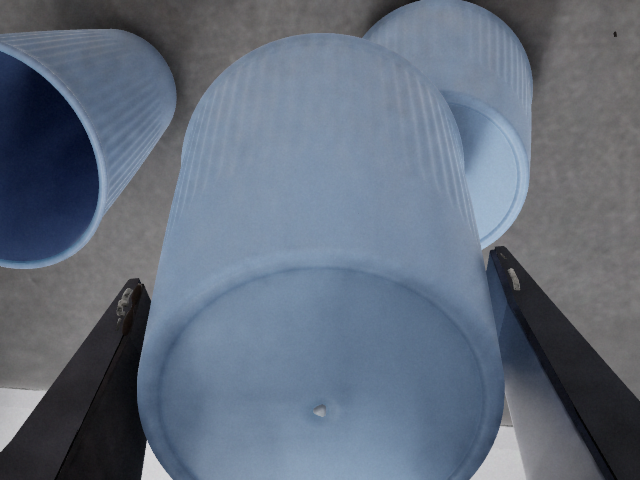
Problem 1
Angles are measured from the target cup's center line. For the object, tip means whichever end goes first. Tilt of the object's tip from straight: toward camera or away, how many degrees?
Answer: Away, 3°
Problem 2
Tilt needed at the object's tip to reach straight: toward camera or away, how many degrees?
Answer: Toward, 3°
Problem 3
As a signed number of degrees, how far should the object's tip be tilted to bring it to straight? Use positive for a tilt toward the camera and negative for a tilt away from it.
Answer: +3°
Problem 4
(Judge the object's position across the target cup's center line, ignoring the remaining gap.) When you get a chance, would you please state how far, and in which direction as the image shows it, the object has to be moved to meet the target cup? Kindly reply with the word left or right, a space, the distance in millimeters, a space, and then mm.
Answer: right 33.6 mm
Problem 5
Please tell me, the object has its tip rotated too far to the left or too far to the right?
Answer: Too far to the left.
